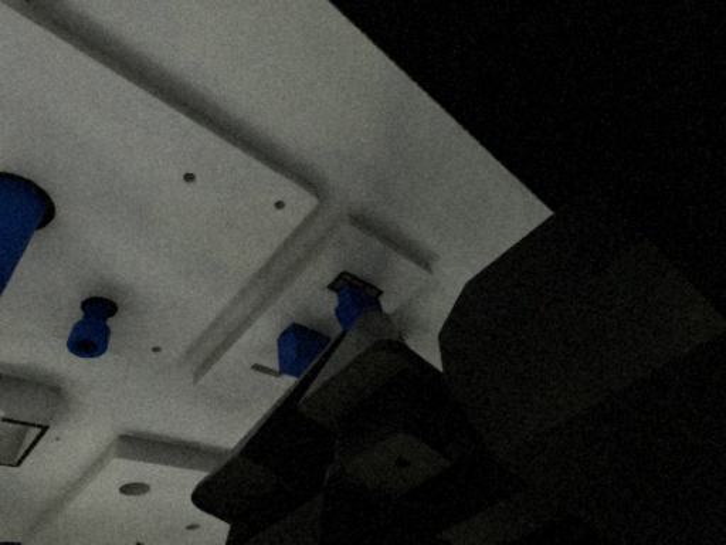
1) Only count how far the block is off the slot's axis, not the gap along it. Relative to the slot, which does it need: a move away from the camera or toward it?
away
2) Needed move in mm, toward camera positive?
-2.5 mm
